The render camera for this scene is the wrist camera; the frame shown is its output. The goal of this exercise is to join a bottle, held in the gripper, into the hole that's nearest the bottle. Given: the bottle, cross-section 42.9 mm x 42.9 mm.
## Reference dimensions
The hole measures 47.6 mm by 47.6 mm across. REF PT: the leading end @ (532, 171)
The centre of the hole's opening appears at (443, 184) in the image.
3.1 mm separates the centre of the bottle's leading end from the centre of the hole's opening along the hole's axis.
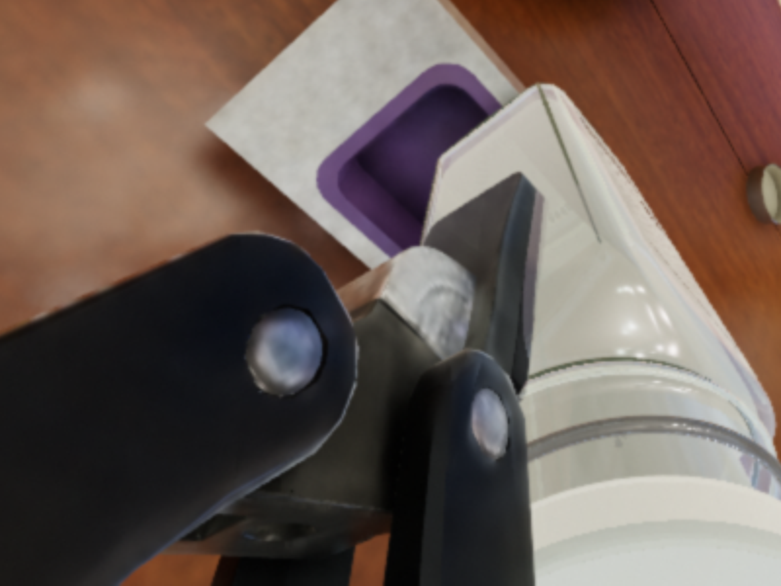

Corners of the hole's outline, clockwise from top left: (324, 179), (449, 71), (557, 189), (439, 283)
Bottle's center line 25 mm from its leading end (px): (542, 216)
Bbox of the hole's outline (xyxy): [324, 71, 557, 283]
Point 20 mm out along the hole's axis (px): (440, 218)
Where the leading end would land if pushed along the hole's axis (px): (531, 167)
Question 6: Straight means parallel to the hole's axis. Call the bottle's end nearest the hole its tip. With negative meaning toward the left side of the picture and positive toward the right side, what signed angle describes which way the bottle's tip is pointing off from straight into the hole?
+1.8°
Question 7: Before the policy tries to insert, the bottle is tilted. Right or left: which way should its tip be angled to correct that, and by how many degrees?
Left, 1.8 degrees
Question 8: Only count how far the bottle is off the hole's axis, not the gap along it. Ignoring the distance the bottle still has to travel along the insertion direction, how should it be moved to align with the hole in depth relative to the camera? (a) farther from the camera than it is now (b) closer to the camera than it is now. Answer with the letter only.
a
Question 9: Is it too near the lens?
Yes
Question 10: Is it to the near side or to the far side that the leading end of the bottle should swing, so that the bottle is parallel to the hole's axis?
Far side
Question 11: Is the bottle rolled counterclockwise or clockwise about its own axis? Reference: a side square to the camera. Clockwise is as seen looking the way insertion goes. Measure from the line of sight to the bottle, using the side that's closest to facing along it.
Counterclockwise
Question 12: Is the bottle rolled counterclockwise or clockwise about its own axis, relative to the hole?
Clockwise
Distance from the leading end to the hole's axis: 26 mm
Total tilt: 2.3 degrees
